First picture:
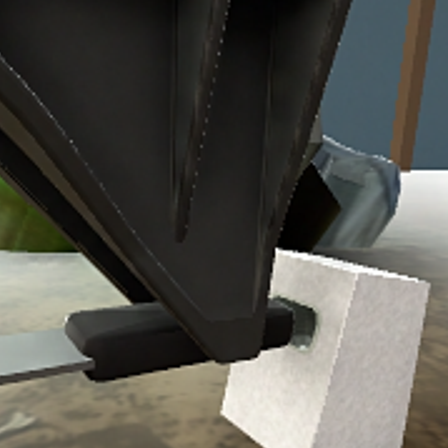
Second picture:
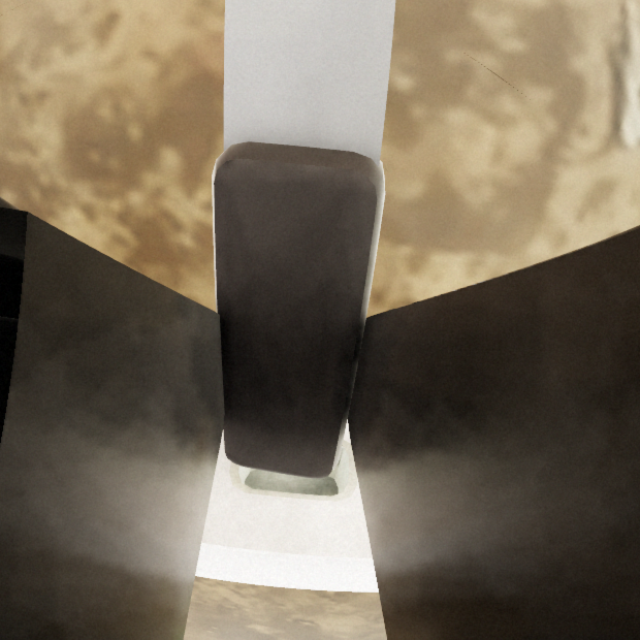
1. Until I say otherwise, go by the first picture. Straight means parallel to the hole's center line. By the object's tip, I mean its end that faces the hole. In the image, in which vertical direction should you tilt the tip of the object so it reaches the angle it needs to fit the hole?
Down
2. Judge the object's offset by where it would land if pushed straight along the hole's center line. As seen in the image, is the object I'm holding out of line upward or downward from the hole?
upward
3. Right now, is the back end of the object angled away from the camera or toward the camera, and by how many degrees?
Away from the camera, 2 degrees
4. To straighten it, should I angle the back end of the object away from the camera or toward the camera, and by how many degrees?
Toward the camera, 2 degrees
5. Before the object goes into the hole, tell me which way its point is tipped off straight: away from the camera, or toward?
Toward
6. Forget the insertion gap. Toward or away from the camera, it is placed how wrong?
Too much toward the camera
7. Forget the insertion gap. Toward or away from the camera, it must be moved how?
Away from the camera
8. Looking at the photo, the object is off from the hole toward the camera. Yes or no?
Yes
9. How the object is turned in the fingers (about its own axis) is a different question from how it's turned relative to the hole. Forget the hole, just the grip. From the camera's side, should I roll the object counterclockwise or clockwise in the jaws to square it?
counterclockwise
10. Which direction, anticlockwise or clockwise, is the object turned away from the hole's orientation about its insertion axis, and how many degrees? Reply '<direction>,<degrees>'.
clockwise,5
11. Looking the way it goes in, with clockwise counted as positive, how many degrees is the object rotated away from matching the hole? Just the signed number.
+5
